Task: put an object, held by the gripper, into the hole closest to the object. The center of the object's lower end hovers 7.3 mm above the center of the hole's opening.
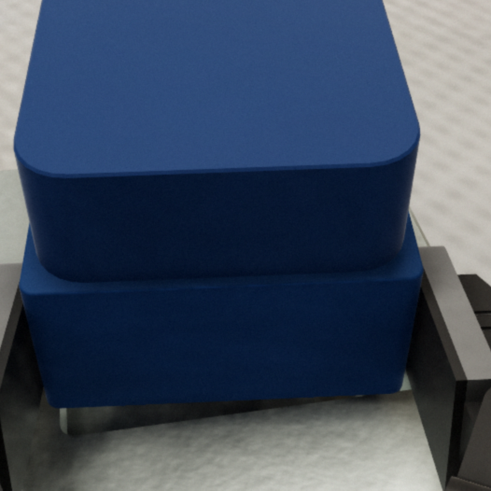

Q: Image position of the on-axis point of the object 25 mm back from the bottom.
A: x=217, y=174

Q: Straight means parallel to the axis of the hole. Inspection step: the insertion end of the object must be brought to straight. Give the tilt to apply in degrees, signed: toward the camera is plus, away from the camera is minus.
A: 6.3°

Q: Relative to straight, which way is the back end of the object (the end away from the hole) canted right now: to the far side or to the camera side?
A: Camera side

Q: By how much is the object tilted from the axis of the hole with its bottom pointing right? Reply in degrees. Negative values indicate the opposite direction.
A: 1.0

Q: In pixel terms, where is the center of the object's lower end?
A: x=220, y=264

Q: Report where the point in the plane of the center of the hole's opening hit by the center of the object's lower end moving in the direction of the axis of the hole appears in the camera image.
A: x=220, y=290

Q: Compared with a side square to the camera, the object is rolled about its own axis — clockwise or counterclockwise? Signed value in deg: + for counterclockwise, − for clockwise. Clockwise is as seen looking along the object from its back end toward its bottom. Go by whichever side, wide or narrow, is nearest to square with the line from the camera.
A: 0.6

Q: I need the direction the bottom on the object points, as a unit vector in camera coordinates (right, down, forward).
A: [0.01, 0.76, 0.66]

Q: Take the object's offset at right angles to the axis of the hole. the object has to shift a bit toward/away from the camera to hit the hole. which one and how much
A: away, 2.8 mm

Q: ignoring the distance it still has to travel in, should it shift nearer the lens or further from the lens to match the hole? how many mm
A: further from the lens, 2.8 mm

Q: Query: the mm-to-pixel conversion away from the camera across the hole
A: 3.3

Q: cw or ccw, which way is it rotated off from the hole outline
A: cw

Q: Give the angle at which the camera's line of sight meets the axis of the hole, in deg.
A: 46.4

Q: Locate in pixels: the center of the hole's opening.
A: x=221, y=281
